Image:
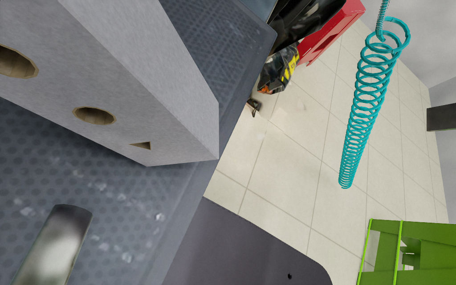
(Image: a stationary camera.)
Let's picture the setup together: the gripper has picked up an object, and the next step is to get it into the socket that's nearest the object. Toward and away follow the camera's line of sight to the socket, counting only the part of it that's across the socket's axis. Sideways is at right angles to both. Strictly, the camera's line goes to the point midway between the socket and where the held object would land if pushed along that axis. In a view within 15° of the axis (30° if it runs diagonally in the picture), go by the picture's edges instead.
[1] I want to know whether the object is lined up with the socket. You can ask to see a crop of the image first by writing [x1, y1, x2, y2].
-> [0, 50, 230, 280]
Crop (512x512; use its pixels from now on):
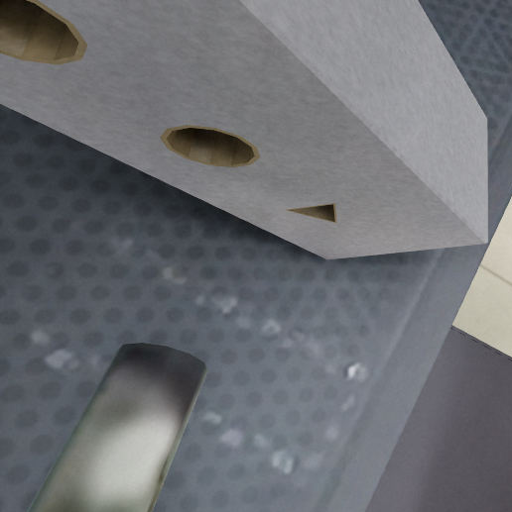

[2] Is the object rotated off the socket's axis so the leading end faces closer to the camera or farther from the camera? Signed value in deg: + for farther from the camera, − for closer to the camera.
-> 13

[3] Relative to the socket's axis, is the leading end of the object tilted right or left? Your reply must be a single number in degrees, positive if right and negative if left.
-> 13

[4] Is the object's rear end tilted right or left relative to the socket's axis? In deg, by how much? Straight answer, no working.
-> left, 13°

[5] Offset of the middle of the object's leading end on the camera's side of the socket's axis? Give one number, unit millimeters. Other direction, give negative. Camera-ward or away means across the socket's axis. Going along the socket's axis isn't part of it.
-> 0
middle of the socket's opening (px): [211, 147]
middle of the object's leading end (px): [164, 360]
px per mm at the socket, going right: 7.4
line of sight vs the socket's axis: 65°
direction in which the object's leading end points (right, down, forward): [0.05, -0.77, 0.64]
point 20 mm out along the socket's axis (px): [185, 272]
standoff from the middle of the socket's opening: 32 mm
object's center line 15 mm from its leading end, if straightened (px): [136, 487]
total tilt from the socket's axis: 18°
